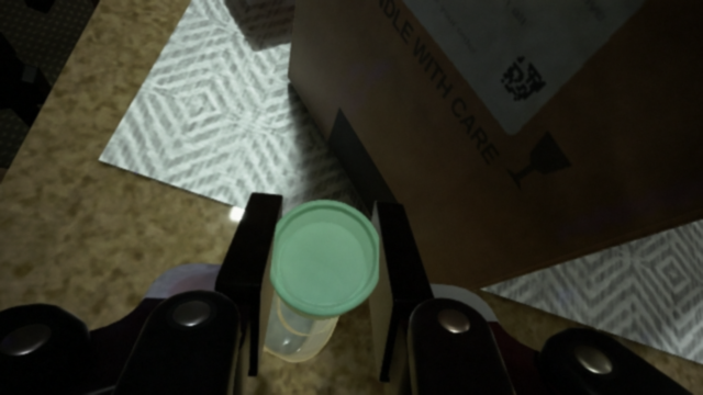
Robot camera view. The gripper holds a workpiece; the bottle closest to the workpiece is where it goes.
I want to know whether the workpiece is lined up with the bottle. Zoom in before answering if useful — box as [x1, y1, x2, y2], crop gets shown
[220, 190, 390, 360]
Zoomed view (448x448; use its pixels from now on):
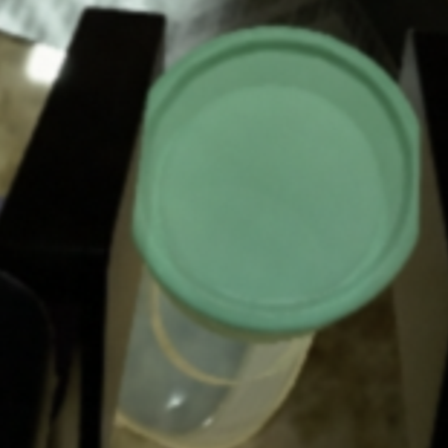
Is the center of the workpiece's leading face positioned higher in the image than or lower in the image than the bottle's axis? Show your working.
Leading end at x=265, y=213, bottle at x=241, y=294
Gap along the axis ≈ 21.3 mm
Pushed straight on, it lands at x=236, y=245
Its miss has a component of 48.9 px up in the image
Scale that way ≈ 8.8 px/mm
Offset = 48.9 / 8.8 = 5.6 mm
=> Higher
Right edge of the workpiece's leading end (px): x=388, y=216
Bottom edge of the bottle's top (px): x=238, y=382
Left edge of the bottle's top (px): x=156, y=292
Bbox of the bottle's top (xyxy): [157, 211, 322, 381]
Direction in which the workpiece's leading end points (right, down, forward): [-0.12, 0.34, 0.93]
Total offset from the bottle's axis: 5.6 mm
